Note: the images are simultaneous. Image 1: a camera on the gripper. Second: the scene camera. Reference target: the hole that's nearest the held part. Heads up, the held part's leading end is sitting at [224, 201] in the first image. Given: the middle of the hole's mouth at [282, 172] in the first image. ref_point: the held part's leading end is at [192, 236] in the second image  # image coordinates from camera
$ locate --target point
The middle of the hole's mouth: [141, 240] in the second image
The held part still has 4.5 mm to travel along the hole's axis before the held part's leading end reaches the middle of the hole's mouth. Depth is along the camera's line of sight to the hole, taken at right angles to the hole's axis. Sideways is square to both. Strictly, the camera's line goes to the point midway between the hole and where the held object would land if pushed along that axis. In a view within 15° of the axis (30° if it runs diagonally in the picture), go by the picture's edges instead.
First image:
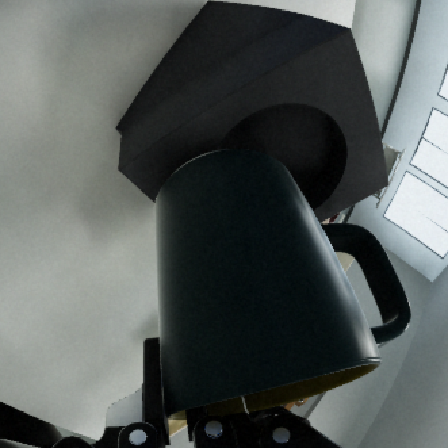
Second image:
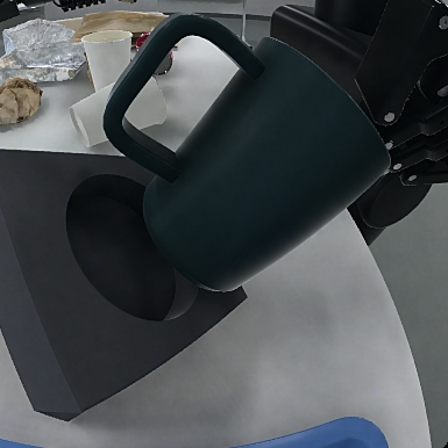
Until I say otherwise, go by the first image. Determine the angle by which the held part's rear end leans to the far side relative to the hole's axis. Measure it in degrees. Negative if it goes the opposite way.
5
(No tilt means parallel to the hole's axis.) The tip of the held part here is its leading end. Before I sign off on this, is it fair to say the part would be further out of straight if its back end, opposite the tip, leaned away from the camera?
Yes
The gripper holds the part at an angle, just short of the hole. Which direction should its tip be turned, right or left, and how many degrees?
Left, 2 degrees
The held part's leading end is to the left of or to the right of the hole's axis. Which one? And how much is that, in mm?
left, 35 mm
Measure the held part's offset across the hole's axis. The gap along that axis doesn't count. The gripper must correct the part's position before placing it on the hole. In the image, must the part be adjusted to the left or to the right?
To the right
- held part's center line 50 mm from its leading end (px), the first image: [248, 283]
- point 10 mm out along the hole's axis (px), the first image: [289, 183]
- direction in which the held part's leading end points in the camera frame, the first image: [-0.11, -0.82, 0.57]
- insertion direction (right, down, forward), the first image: [-0.10, -0.76, 0.64]
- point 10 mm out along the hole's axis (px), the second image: [155, 229]
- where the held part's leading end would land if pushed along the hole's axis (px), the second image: [186, 240]
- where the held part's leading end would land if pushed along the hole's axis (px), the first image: [222, 196]
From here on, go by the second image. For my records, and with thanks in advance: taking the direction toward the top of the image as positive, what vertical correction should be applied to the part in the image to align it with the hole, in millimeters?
+14 mm
